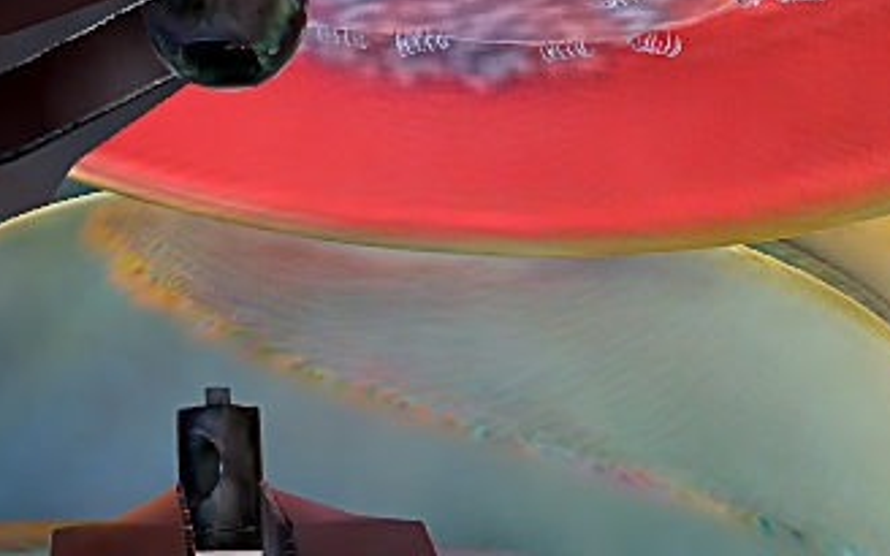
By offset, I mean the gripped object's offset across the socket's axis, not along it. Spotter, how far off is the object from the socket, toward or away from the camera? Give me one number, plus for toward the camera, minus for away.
-2 mm
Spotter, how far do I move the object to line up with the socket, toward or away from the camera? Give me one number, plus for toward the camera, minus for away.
+2 mm
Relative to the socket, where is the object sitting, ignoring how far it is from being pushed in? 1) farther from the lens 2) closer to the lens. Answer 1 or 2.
1
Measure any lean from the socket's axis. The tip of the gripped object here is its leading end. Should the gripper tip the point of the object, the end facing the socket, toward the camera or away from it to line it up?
Away from it
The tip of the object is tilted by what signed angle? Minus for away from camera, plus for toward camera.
+14°
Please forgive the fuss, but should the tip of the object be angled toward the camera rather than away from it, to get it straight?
No
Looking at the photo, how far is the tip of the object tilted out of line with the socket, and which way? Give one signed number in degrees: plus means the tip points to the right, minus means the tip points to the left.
-9°
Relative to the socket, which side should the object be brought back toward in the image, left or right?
Left
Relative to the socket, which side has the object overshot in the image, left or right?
Right
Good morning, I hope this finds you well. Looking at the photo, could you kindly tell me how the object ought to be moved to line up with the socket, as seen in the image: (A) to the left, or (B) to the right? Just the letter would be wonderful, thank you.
A
